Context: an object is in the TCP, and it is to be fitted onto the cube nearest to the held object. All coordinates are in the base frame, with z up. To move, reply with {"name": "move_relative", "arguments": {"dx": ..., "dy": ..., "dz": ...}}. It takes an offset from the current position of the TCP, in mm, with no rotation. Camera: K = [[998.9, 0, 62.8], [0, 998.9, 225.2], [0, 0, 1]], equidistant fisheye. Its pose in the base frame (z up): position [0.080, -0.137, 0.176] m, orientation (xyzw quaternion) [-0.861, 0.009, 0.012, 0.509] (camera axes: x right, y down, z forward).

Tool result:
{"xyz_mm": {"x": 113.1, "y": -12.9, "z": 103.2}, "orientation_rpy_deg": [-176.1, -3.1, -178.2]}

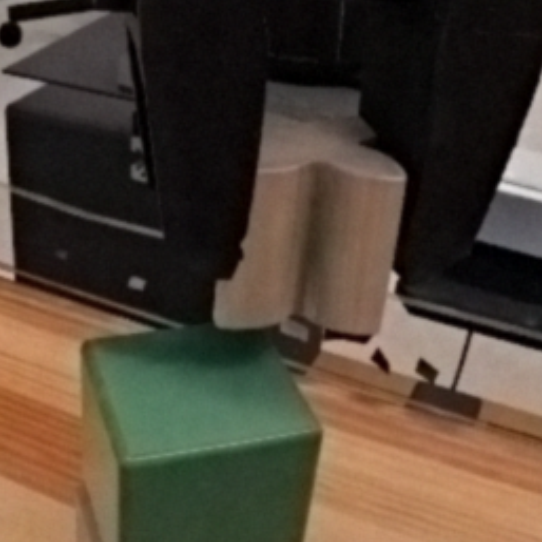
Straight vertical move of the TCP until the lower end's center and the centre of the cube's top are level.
{"name": "move_relative", "arguments": {"dx": 0.0, "dy": 0.0, "dz": -6.6}}
